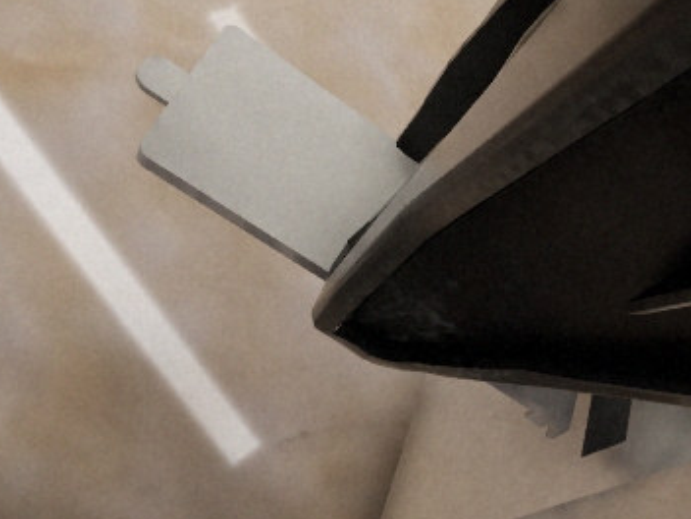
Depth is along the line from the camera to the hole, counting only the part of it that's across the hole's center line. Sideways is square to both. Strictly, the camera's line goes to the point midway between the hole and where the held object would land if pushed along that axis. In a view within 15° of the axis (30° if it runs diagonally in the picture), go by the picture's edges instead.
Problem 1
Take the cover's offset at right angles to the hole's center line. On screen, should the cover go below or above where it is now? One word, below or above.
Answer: above

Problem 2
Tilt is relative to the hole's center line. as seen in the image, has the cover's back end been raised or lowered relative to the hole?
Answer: it's been lowered.

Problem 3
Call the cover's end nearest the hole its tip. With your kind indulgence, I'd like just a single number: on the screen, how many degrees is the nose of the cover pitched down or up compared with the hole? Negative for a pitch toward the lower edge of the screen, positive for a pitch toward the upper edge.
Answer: +2°

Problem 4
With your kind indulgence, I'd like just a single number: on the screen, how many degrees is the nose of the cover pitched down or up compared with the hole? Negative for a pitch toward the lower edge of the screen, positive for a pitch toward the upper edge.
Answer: +2°

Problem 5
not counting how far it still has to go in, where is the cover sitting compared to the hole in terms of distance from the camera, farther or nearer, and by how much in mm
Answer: farther, 1.4 mm

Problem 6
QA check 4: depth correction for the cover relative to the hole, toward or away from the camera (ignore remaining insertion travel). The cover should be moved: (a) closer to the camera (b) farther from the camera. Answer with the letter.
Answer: a

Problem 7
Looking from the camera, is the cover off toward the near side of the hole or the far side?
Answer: Far side

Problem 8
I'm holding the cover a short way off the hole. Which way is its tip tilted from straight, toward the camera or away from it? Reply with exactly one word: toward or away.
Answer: toward

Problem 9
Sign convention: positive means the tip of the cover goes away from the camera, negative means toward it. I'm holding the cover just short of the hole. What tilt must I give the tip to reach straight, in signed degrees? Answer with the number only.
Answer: 5
